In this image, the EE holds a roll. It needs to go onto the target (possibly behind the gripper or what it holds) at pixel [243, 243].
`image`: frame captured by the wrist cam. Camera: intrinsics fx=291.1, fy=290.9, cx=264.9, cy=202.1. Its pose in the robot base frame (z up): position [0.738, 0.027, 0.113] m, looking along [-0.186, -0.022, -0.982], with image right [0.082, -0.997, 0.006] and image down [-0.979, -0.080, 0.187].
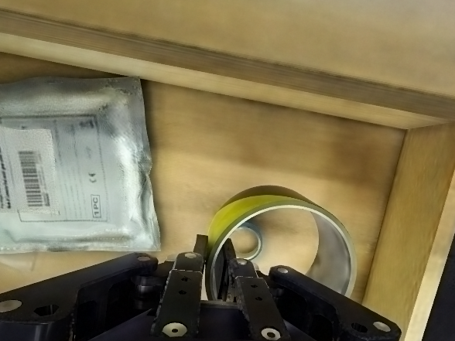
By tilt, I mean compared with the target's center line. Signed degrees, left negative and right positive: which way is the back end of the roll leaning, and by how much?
+10°
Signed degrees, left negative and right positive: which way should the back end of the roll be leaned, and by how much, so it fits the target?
-10°
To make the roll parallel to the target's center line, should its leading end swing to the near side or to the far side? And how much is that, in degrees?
0°
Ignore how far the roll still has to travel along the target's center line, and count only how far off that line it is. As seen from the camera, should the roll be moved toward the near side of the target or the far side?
far
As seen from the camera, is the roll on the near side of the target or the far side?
near
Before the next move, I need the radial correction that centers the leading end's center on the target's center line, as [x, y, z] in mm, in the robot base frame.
[-18.4, 19.5, 0.0]
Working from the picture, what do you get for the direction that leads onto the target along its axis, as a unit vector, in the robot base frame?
[0.00, 0.00, -1.00]
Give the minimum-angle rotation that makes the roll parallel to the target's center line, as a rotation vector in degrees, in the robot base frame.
[-10, 0, 0]
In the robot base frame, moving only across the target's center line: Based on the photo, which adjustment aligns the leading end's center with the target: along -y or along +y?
+y
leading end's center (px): (267, 244)
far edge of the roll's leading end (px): (261, 298)
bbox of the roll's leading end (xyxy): [206, 184, 323, 298]
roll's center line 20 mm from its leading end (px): (272, 254)
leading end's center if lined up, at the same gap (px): (238, 266)
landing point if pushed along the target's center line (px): (266, 225)
